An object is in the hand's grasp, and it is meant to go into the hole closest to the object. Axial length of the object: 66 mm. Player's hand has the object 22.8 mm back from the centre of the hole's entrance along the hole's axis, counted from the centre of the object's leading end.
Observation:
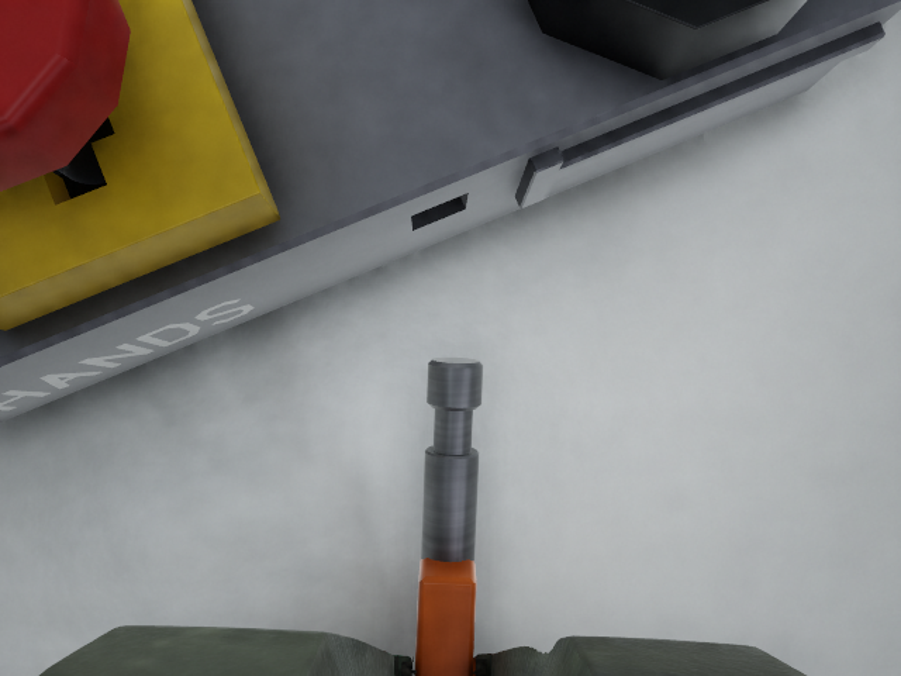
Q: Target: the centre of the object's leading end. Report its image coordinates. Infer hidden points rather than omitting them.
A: (455, 360)
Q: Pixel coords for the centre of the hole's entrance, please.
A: (439, 212)
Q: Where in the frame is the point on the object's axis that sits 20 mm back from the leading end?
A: (450, 495)
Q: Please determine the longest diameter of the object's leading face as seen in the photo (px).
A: 55 px
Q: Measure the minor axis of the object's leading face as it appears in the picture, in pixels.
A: 7 px
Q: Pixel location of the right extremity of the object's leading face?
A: (483, 361)
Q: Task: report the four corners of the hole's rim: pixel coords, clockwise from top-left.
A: (410, 216), (468, 192), (465, 208), (412, 230)
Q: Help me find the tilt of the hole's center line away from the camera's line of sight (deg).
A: 77°
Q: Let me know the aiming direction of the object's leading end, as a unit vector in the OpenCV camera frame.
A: [0.04, -0.99, -0.09]
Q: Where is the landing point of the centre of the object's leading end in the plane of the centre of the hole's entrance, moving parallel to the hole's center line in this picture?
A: (395, 216)
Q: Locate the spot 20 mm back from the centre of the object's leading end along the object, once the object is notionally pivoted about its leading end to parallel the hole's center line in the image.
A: (510, 489)
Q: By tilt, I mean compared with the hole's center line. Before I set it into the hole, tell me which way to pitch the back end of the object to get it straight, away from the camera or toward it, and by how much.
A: Toward the camera by 10°
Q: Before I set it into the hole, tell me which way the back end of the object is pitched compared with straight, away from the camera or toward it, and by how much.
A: Away from the camera by 10°
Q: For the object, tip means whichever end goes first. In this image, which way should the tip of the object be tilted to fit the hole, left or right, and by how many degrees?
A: Left, 25 degrees
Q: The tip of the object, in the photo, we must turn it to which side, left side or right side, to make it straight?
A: left
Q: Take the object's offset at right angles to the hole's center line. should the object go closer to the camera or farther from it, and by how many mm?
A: farther from the camera, 8.4 mm
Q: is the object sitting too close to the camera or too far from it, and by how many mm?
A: too close to the camera, 8.4 mm
